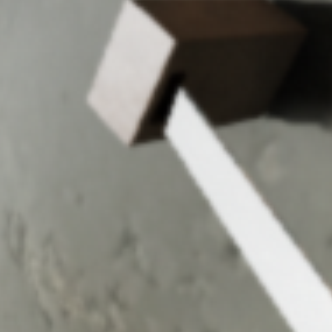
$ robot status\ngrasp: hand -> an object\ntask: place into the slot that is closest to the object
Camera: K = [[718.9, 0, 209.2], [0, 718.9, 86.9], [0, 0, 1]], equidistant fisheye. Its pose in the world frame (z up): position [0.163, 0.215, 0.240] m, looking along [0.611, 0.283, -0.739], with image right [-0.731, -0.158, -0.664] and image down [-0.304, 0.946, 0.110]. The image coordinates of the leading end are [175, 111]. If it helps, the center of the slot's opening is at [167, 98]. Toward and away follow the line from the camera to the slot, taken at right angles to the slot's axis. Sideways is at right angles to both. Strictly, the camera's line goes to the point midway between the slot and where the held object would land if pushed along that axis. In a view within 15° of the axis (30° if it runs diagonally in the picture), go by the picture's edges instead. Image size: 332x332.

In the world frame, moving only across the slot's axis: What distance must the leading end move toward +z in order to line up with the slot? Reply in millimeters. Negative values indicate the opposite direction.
-6
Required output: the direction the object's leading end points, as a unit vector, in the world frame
[0.91, -0.16, -0.39]
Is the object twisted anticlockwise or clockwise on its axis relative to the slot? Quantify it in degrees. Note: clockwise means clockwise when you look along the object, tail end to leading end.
Hard to tell from this view: probably between 15° clockwise and 18° anticlockwise. A closer look or another angle would help.
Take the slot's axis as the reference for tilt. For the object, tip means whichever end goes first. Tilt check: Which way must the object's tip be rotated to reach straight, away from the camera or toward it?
The tip must be rotated 24° toward the camera.
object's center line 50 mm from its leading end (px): [250, 220]
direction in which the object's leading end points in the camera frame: [-0.38, -0.47, 0.80]
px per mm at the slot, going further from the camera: 1.8
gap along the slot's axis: 9 mm
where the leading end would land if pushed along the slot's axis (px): [156, 92]
